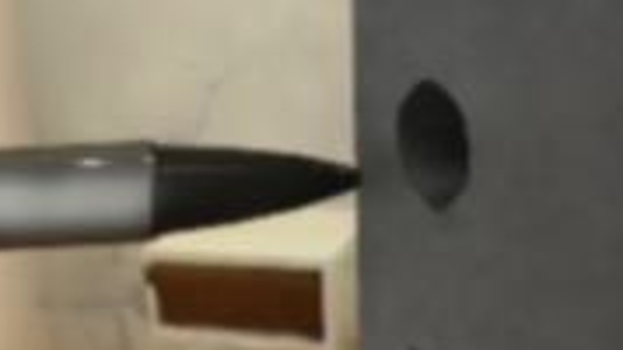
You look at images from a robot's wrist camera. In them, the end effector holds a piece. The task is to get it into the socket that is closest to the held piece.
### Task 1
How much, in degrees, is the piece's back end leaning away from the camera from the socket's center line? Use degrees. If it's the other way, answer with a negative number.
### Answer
13

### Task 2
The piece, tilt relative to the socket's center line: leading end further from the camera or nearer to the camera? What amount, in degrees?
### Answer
13 degrees nearer

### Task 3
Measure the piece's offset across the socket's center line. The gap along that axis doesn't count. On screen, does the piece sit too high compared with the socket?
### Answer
No

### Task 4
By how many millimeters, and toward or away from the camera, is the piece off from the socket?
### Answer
2 mm toward the camera.

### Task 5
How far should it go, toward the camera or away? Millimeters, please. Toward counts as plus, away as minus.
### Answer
-2 mm

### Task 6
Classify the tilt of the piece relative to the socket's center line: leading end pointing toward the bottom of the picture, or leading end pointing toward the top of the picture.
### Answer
down

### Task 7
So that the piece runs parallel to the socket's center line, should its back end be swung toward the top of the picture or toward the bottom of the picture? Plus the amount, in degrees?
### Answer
7 degrees down
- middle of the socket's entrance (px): (431, 146)
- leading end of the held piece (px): (359, 178)
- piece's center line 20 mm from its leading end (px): (137, 189)
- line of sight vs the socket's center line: 57 degrees
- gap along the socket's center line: 9 mm
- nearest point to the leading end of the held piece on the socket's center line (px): (348, 159)
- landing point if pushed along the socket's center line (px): (444, 163)
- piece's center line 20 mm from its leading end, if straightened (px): (150, 213)
